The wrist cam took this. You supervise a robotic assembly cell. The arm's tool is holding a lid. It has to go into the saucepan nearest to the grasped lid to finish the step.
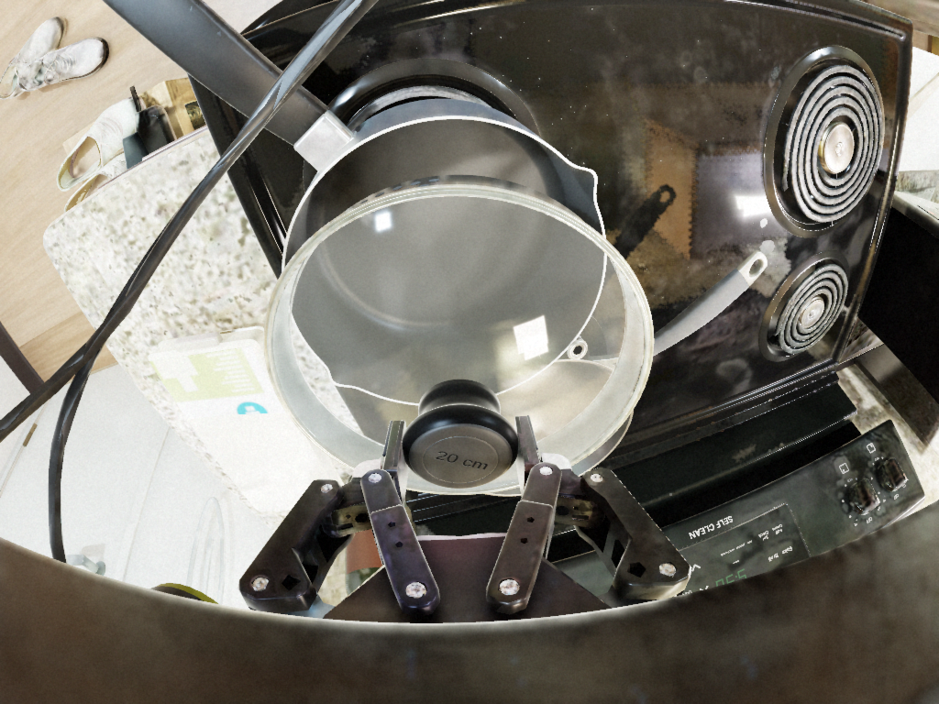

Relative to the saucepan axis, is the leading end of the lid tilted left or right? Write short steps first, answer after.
Leading end at (457, 347)
50 mm back along its center line: (459, 409)
If it were straight, that would be at (472, 411)
The difference has a component of 12.2 px left
At about 2.08 px/mm, that's 12.2 / 2.08 = 5.9 mm
Its rear end leans asin(5.9 / 50) = 7° that way, so its leading end points right
So: Right

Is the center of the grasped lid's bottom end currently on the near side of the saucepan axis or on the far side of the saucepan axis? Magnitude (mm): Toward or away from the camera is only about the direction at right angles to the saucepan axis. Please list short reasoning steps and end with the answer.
Leading end at (457, 347), saucepan at (450, 287)
Gap along the axis ≈ 37.2 mm
Pushed straight in, it lands at (449, 310)
Its miss has a component of 22.7 px to the far side
Scale that way ≈ 1.35 px/mm
Offset = 22.7 / 1.35 = 16.8 mm
So: 16.8 mm to the far side

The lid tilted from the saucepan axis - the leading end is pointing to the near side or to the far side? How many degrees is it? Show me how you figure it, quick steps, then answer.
If it were straight, the lid would be seen about 40° from end-on
It's seen about 36° from end-on
Its rear end leans 40 - 36 = 4° to the near side, so its leading end points to the far side
So: 4° to the far side
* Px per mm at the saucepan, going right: 1.6
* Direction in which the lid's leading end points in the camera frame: [-0.03, -0.60, 0.80]
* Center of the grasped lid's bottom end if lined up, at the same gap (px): (458, 322)
